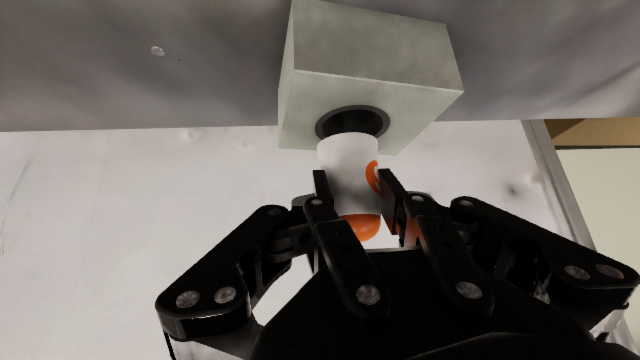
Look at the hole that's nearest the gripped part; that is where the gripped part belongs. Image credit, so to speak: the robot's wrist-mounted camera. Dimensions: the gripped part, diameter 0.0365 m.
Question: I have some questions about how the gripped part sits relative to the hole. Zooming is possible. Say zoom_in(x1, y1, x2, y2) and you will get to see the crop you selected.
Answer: zoom_in(230, 40, 430, 240)
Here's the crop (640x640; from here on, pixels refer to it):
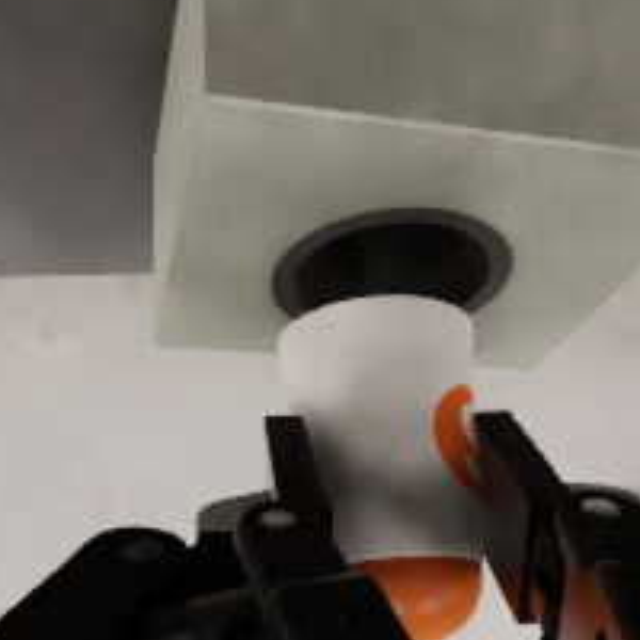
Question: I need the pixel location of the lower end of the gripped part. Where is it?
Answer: (374, 340)
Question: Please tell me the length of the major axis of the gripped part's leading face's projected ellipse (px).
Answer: 195 px
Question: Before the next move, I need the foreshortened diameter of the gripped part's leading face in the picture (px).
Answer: 80 px
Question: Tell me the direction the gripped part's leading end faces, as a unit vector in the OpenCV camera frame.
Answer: [-0.05, -0.95, 0.31]
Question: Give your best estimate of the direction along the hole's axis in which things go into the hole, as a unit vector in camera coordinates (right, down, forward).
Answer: [-0.05, -0.93, 0.37]
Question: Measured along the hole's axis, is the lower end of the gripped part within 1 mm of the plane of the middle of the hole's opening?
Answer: No
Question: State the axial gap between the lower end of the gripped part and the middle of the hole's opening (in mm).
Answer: 11.4 mm
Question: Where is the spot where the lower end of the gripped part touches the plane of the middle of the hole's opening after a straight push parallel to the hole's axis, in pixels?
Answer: (369, 287)
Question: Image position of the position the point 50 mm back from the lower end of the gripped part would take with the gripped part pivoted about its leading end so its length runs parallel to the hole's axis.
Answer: (399, 602)
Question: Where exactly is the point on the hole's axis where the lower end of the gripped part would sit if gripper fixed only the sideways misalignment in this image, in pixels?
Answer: (396, 333)
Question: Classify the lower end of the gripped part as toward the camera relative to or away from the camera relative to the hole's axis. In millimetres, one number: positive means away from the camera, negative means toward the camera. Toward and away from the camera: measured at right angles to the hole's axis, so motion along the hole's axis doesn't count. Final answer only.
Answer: 1.6
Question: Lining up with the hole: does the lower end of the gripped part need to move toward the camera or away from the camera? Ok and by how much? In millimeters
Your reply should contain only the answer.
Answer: Toward, 1.6 mm
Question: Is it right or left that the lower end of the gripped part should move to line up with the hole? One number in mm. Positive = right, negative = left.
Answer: 4.1
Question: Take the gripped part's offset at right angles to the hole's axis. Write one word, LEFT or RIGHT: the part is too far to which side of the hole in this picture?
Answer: LEFT
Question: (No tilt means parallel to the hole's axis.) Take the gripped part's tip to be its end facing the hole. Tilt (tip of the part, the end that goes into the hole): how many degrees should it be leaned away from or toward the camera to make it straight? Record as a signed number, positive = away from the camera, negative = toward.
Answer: 4°
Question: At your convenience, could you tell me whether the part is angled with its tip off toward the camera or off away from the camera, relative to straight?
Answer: Toward
